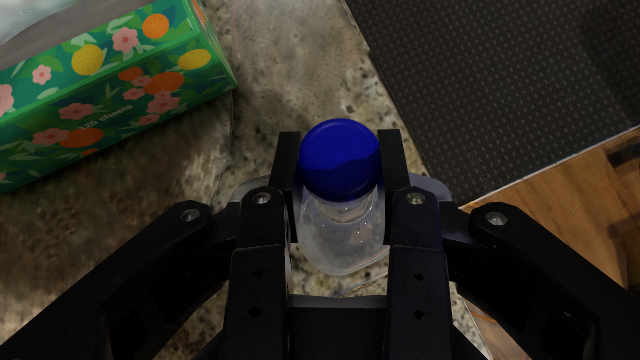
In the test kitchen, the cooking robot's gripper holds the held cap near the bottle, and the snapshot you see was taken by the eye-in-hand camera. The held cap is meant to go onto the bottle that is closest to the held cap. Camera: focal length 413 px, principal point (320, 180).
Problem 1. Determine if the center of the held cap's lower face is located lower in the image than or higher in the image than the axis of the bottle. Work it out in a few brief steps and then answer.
Lower end at (340, 169), bottle at (342, 187)
Gap along the axis ≈ 7.5 mm
Pushed straight on, it lands at (340, 173)
Its miss has a component of 14.2 px toward the top of the picture
Scale that way ≈ 2.5 px/mm
Offset = 14.2 / 2.5 = 5.7 mm
=> higher

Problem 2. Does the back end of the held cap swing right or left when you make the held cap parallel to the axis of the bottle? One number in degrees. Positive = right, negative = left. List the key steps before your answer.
Lower end at (340, 169)
20 mm back along its center line: (339, 157)
If it were straight, that would be at (338, 157)
The difference has a component of 1.5 px right
At about 3.03 px/mm, that's 1.5 / 3.03 = 0.5 mm
Its back end leans asin(0.5 / 20) = 1° that way, so its lower end points left
=> -1

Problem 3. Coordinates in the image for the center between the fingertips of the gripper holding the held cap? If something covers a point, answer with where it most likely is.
(340, 150)

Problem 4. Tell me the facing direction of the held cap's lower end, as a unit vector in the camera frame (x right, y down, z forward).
[0.06, 0.18, 0.98]

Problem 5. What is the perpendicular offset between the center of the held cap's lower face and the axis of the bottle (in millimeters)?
5.7
